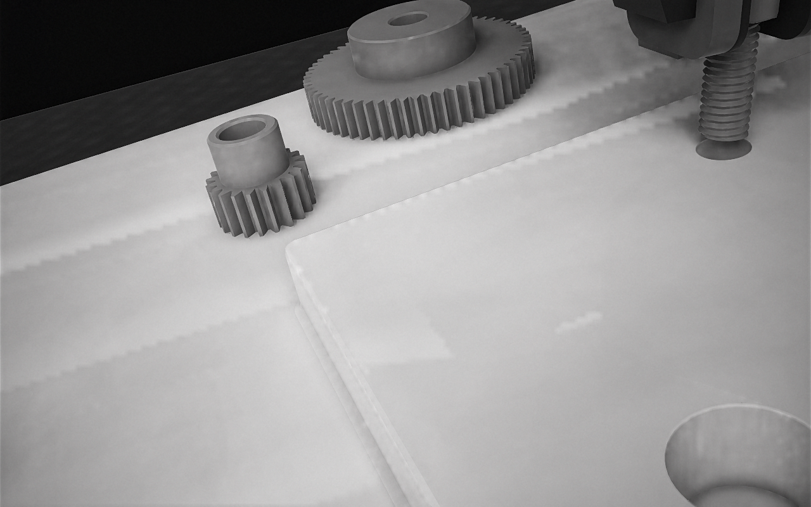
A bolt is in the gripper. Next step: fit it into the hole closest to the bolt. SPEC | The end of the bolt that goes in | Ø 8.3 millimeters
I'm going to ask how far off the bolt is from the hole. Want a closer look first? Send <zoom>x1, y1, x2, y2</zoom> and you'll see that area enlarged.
<zoom>631, 0, 811, 180</zoom>
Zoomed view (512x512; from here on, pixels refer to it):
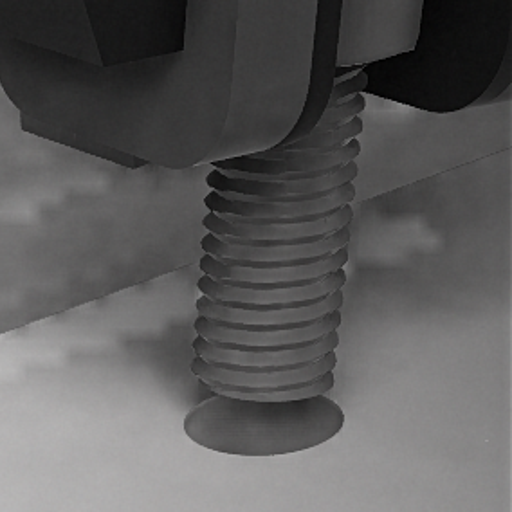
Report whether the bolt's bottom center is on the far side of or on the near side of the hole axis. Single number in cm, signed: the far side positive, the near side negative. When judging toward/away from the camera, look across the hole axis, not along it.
0.04
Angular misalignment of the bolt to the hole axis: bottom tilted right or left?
left
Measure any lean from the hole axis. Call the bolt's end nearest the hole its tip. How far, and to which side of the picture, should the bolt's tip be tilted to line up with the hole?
5° to the right
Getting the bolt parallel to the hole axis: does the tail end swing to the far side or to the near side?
near side
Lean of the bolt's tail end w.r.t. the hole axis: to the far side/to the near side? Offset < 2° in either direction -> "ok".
far side
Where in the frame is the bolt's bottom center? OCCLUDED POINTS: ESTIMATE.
(261, 378)
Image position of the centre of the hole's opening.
(263, 419)
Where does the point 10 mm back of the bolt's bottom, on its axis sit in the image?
(276, 218)
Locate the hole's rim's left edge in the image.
(184, 422)
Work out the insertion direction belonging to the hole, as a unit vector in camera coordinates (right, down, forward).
[0.19, 0.83, 0.52]
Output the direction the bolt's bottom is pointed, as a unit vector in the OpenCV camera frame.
[0.09, 0.88, 0.47]
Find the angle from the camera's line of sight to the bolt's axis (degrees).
69
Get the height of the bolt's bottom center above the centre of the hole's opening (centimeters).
0.25
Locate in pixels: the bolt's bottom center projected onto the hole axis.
(263, 381)
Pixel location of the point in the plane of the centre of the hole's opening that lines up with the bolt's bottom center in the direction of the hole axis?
(261, 415)
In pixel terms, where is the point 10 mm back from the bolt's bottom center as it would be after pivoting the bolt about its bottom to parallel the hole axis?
(261, 223)
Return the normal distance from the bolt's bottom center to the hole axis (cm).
0.05
